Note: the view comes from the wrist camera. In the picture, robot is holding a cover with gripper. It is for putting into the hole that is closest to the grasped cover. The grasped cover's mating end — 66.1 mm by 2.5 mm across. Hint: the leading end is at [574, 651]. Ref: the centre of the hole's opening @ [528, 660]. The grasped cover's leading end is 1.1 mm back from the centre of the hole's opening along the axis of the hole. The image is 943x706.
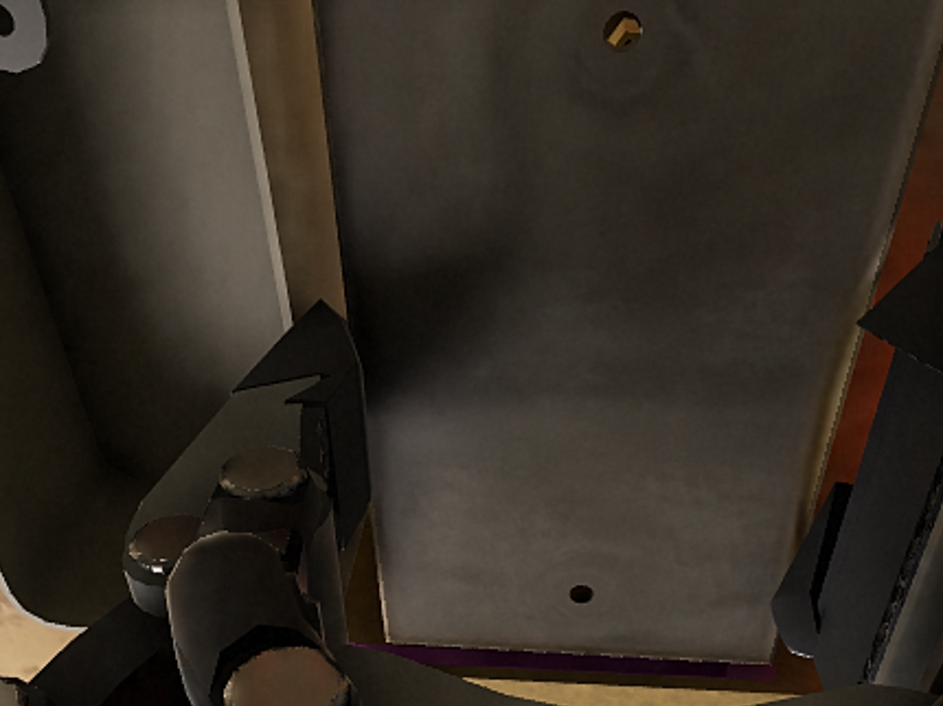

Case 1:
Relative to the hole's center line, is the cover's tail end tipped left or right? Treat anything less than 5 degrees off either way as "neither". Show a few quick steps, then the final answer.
Leading end at [574, 651]
50 mm back along its center line: [596, 400]
If it were straight, that would be at [590, 398]
The difference has a component of 5.1 px right
At about 7.35 px/mm, that's 5.1 / 7.35 = 0.7 mm
Its tail end leans asin(0.7 / 50) = 1° that way, so its leading end points left
Answer: neither
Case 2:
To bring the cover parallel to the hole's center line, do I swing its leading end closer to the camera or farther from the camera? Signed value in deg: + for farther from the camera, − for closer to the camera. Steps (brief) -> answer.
Leading end at [574, 651]
50 mm back along its center line: [596, 400]
If it were straight, that would be at [590, 398]
The difference has a component of 2.1 px closer to the camera
At about 3.92 px/mm, that's 2.1 / 3.92 = 0.5 mm
Its tail end leans asin(0.5 / 50) = 1° that way, so its leading end points farther from the camera
Answer: -1
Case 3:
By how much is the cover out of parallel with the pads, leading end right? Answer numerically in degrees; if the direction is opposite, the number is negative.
-1
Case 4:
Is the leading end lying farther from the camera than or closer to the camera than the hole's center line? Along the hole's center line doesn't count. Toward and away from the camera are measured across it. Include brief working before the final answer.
Leading end at [574, 651], hole at [528, 660]
Gap along the axis ≈ 1.1 mm
Pushed straight in, it lands at [574, 655]
Its miss has a component of 6.3 px farther from the camera
Scale that way ≈ 4.15 px/mm
Offset = 6.3 / 4.15 = 1.5 mm
Answer: Farther
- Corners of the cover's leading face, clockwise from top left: [387, 634], [769, 657], [771, 668], [385, 644]
